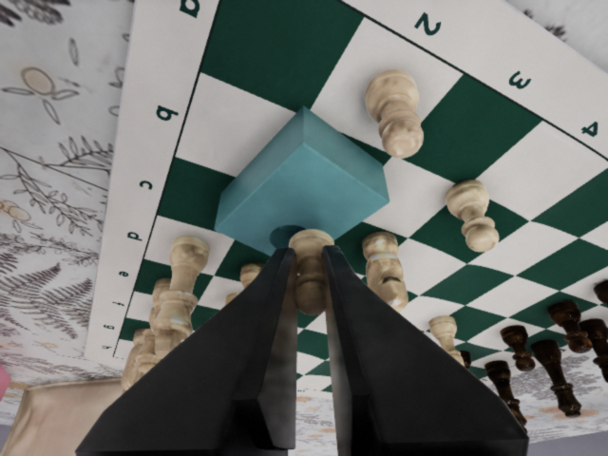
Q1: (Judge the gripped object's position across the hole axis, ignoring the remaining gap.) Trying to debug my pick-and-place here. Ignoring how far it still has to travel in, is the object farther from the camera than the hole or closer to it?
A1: Closer
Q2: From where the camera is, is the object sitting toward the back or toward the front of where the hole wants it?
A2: front
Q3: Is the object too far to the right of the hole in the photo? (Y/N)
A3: Y
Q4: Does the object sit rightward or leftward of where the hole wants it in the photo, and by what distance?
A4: Rightward, 7.8 mm
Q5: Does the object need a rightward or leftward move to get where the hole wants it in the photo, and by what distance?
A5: Leftward, 7.8 mm
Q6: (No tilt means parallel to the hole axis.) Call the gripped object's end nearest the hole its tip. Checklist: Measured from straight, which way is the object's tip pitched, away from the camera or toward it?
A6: The tip is pitched 9° away from the camera.
